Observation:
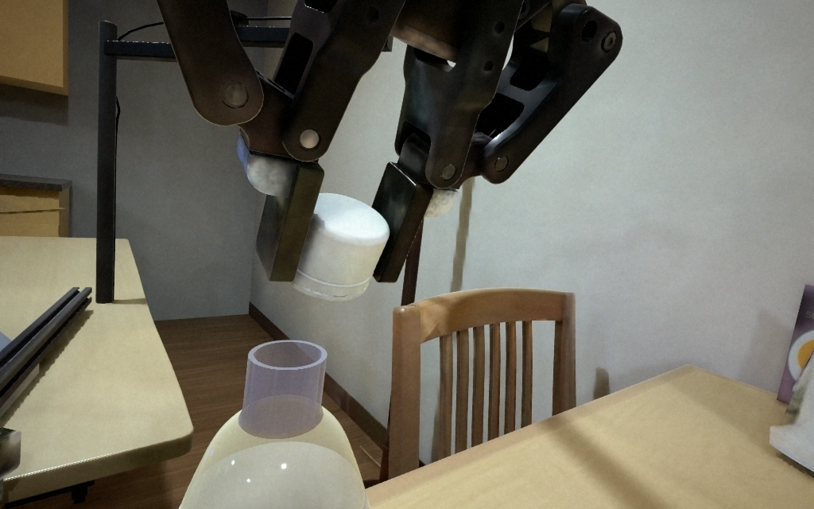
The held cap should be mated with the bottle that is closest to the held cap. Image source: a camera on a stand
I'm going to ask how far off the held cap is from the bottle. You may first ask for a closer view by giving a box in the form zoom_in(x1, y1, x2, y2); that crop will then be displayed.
zoom_in(200, 170, 460, 430)
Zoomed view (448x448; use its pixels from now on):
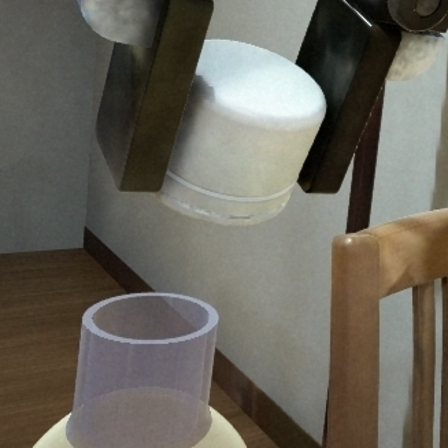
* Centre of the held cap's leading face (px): (213, 175)
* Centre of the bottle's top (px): (152, 315)
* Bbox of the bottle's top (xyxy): [82, 291, 218, 343]
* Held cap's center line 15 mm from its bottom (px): (236, 112)
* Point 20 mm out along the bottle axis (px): (160, 213)
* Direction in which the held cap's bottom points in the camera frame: [-0.37, 0.80, 0.47]

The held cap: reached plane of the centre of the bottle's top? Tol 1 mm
No
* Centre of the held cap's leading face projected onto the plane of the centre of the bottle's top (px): (203, 301)
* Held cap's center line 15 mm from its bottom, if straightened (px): (220, 100)

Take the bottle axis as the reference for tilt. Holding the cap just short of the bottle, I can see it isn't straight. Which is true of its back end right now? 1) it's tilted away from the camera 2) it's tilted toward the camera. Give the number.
2

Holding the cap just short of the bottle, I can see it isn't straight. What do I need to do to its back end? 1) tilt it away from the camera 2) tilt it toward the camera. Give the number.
1

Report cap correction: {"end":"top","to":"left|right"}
{"end":"top","to":"left"}

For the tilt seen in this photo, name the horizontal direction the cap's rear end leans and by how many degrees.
Right, 11°

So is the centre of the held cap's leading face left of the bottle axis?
No

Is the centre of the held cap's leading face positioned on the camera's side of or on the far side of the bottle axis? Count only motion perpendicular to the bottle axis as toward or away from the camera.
Far side
